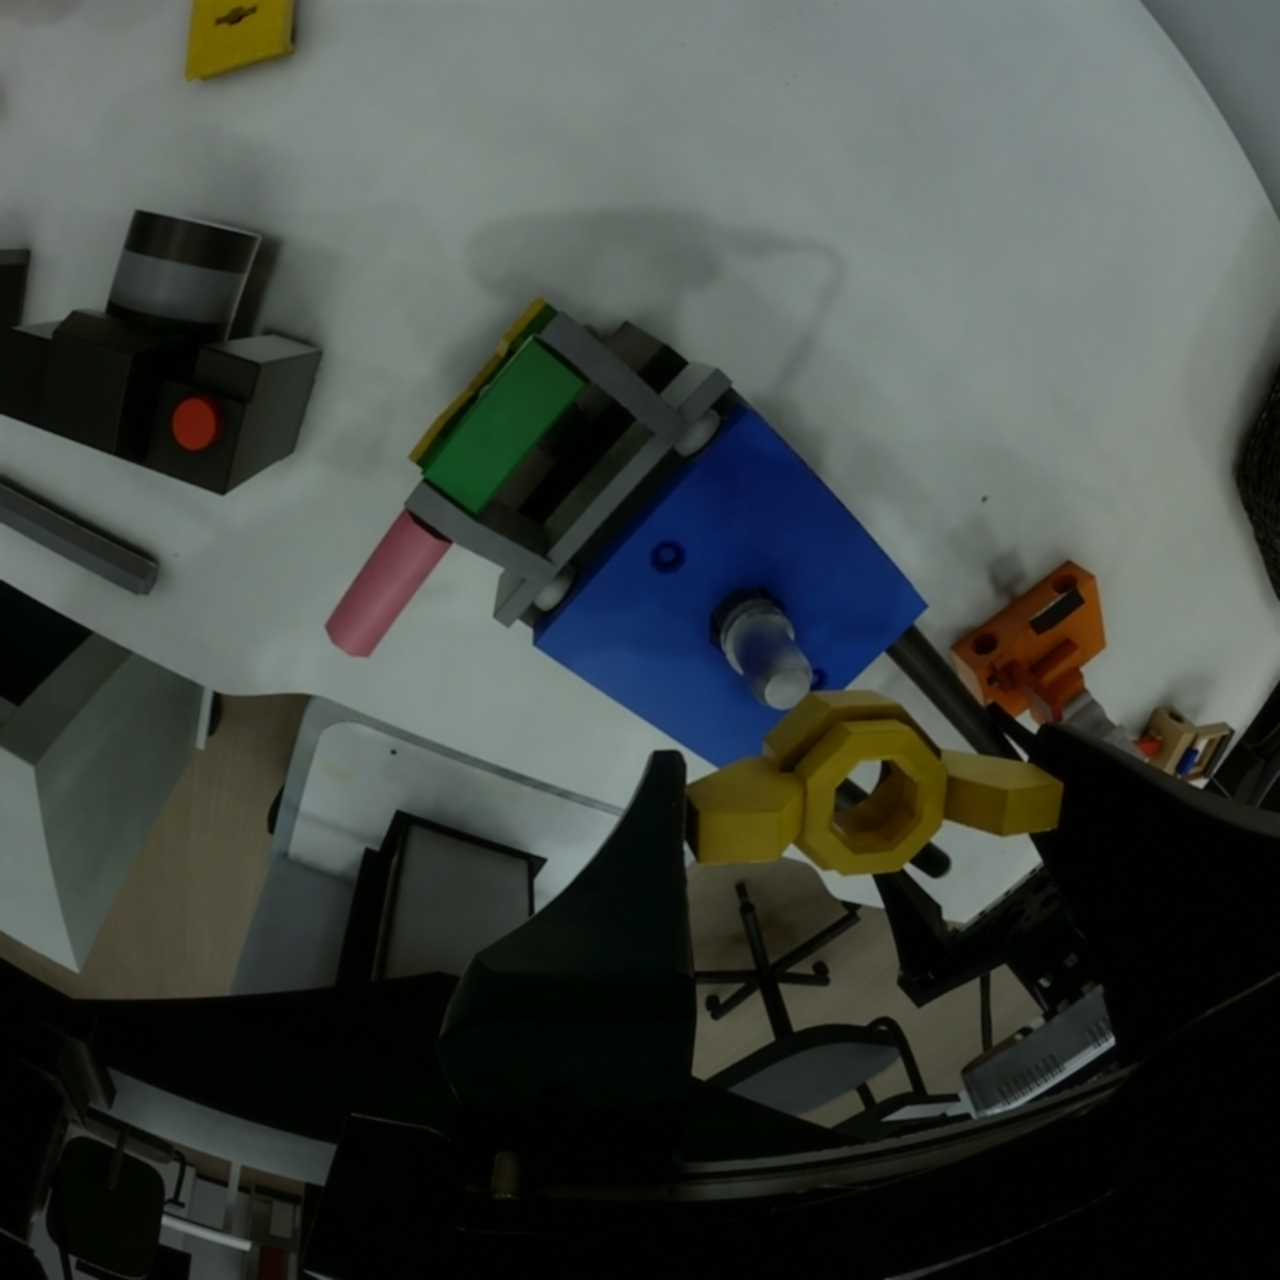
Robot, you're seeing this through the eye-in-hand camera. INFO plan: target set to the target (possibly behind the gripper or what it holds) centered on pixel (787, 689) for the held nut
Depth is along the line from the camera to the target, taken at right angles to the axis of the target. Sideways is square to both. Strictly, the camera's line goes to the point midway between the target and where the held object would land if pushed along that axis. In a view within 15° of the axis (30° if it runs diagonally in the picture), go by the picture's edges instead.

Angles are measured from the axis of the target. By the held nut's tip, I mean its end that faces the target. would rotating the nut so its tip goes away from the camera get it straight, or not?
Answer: no

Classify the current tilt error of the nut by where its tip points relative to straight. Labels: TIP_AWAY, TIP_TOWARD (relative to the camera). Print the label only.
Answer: TIP_AWAY

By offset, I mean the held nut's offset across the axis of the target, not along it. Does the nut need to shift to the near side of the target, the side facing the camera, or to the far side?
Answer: near

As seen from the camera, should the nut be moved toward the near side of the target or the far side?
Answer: near

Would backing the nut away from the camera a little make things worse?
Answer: Yes

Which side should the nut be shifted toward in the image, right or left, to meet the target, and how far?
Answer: Left, 1 mm

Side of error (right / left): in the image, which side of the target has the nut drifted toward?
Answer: Right

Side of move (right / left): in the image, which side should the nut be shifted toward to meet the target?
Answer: Left
